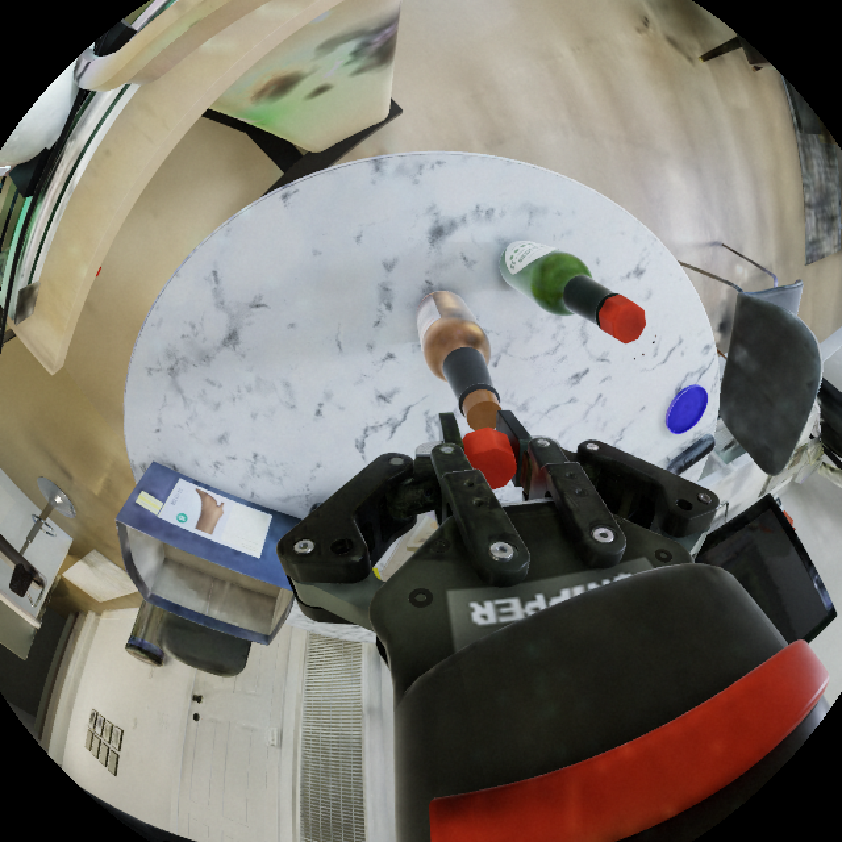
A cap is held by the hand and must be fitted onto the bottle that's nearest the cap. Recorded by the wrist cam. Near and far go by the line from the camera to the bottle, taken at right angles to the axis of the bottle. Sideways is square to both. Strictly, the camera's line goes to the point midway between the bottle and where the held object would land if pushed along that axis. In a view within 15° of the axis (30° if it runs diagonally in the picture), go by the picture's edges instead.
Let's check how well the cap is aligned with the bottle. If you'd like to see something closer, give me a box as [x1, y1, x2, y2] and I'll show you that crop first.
[420, 350, 560, 490]
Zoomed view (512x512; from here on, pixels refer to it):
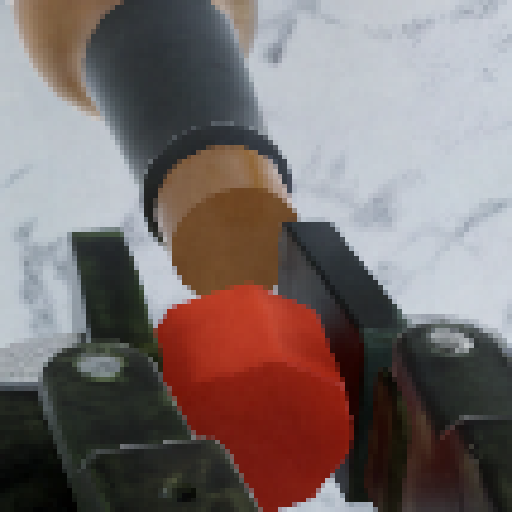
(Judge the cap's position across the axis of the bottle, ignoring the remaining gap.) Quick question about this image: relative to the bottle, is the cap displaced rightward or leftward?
It's displaced leftward.
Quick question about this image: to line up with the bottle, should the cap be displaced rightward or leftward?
It should be displaced rightward.
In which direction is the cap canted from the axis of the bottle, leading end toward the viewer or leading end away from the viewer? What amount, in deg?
away, 4°
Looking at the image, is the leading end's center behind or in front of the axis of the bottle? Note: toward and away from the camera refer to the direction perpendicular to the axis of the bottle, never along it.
in front
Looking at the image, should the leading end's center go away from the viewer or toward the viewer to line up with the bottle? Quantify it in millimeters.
away, 10 mm
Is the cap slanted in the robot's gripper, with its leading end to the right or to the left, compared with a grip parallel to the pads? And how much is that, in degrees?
0°
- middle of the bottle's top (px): [237, 246]
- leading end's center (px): [230, 370]
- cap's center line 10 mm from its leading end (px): [248, 421]
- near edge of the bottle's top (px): [218, 191]
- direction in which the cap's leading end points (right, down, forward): [-0.06, -0.50, 0.86]
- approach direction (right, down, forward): [-0.07, -0.57, 0.82]
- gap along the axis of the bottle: 36 mm
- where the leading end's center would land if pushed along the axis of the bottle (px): [178, 210]
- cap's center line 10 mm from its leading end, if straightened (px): [248, 426]
